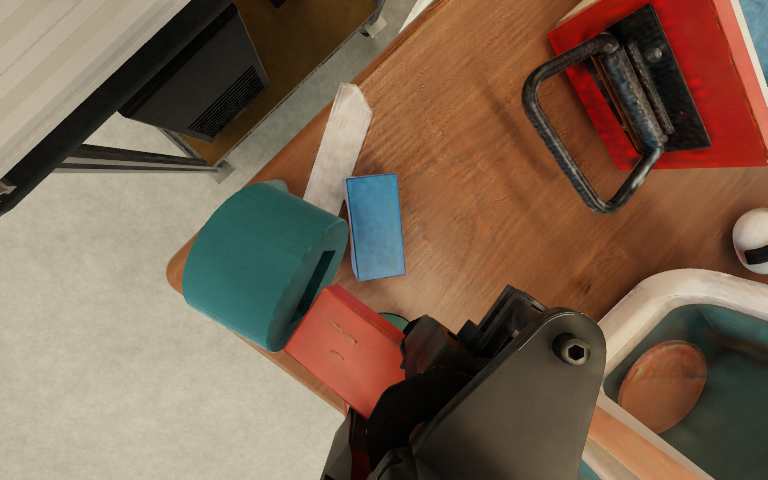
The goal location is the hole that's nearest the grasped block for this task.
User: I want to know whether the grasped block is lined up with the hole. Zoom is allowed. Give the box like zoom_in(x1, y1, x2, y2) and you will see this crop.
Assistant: zoom_in(230, 180, 470, 420)
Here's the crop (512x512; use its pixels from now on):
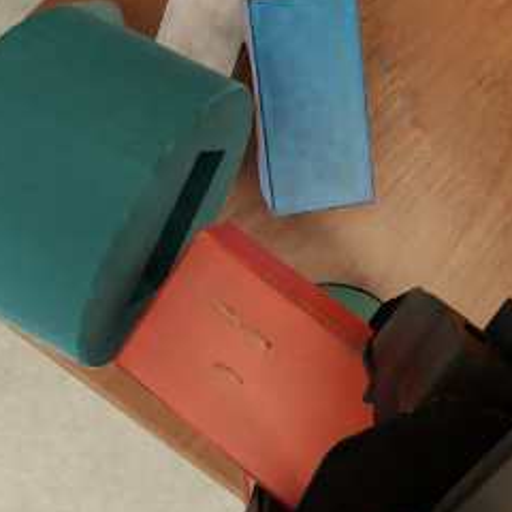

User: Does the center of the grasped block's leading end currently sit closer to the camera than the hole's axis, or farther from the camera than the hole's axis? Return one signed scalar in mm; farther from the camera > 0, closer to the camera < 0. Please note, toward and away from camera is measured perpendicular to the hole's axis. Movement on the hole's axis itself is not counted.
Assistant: -3.5

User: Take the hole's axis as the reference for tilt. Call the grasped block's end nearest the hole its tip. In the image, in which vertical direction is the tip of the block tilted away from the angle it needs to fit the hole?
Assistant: Up

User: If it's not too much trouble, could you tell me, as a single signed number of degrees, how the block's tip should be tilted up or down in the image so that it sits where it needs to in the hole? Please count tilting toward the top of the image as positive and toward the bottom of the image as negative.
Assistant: -9°

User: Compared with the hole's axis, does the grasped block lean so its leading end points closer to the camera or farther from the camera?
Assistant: farther

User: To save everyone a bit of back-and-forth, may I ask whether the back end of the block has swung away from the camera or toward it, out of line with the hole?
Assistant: Toward

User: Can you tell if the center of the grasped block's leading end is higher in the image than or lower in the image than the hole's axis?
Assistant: lower

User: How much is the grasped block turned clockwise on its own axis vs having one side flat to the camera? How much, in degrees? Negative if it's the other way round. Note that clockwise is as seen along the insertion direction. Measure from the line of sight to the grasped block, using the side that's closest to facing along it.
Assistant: -22

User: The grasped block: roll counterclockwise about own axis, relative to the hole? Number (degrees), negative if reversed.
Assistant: 0

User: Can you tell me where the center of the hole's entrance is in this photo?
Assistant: (179, 224)

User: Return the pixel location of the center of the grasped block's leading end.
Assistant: (171, 287)

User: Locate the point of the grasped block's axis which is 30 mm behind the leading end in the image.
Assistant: (307, 393)

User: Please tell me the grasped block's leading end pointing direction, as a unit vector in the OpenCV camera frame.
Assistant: [-0.81, -0.55, 0.20]

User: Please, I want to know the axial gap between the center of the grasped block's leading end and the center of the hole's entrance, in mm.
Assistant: 5.4 mm

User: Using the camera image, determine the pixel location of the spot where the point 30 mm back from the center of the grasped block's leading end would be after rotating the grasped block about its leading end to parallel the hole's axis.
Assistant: (322, 368)

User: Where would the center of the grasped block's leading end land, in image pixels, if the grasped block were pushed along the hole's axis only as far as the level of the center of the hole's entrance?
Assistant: (145, 273)

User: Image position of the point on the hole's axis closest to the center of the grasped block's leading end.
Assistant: (204, 237)
